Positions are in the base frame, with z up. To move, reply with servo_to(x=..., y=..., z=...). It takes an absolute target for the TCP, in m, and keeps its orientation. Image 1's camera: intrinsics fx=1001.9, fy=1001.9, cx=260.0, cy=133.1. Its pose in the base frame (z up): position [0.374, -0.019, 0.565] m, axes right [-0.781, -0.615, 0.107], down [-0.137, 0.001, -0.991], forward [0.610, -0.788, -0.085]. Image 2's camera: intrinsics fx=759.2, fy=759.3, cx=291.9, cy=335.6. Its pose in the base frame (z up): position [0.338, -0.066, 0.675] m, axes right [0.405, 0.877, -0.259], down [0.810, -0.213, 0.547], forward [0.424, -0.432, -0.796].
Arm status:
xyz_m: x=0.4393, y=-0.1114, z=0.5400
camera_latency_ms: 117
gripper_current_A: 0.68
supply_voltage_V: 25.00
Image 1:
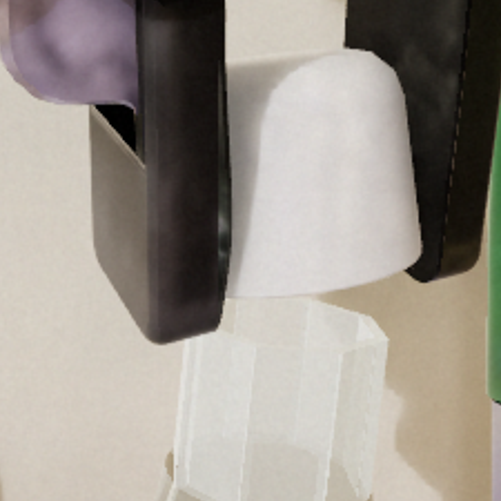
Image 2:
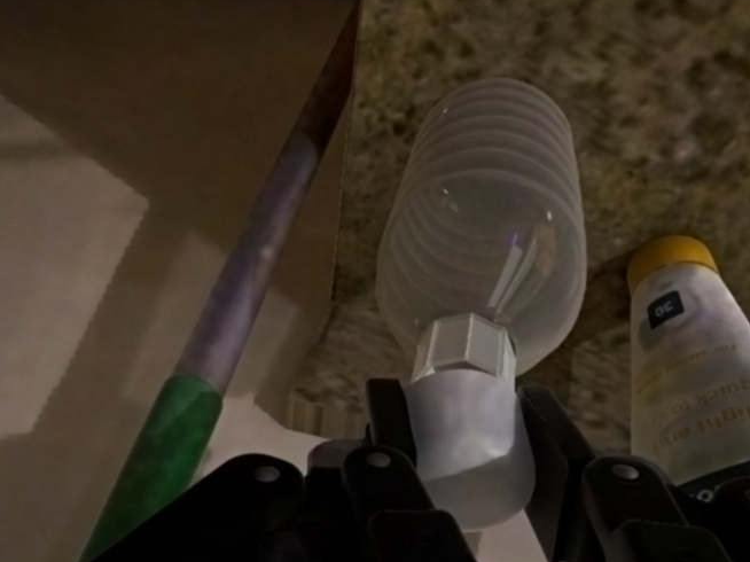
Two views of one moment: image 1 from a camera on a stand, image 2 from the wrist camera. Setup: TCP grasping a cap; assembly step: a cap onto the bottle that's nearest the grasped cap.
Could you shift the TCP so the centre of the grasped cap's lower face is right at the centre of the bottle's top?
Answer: servo_to(x=0.4390, y=-0.1107, z=0.5335)
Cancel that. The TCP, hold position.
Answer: servo_to(x=0.4393, y=-0.1114, z=0.5400)
